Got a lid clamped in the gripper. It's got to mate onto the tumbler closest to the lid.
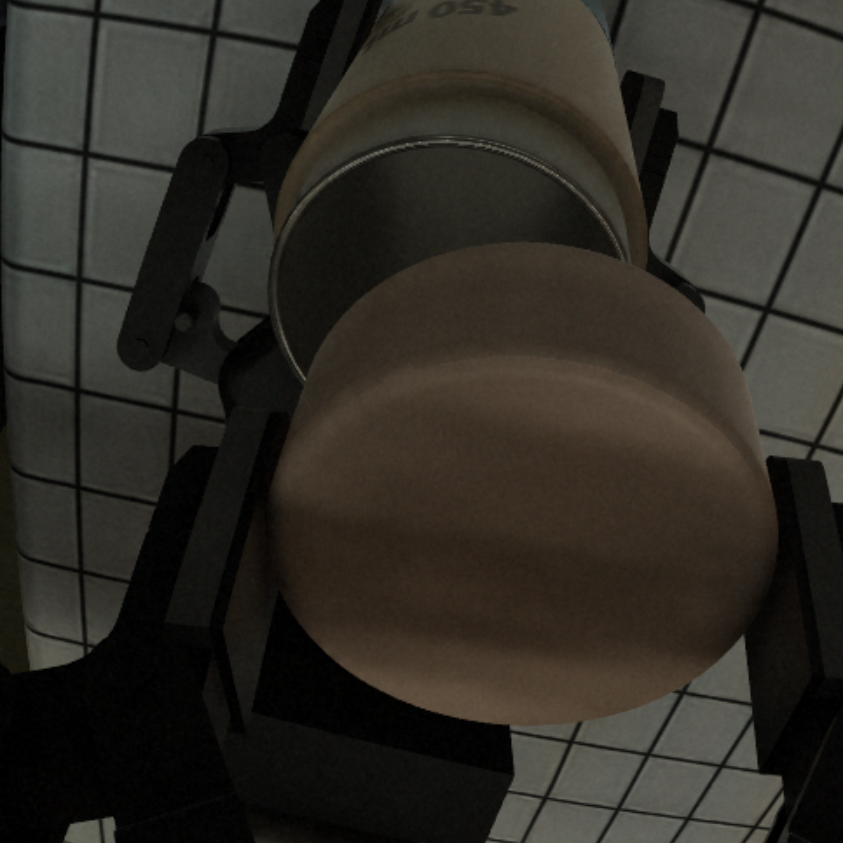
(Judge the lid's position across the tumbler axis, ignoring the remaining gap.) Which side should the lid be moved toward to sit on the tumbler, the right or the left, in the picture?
left

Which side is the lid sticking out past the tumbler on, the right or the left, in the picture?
right

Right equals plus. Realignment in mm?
-13.0 mm

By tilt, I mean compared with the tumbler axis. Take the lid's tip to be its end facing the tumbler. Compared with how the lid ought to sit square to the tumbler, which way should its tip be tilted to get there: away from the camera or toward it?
Away from the camera

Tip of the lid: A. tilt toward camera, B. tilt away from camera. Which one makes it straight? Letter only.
B

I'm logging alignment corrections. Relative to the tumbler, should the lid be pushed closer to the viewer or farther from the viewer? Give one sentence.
It should be pushed closer to the viewer.
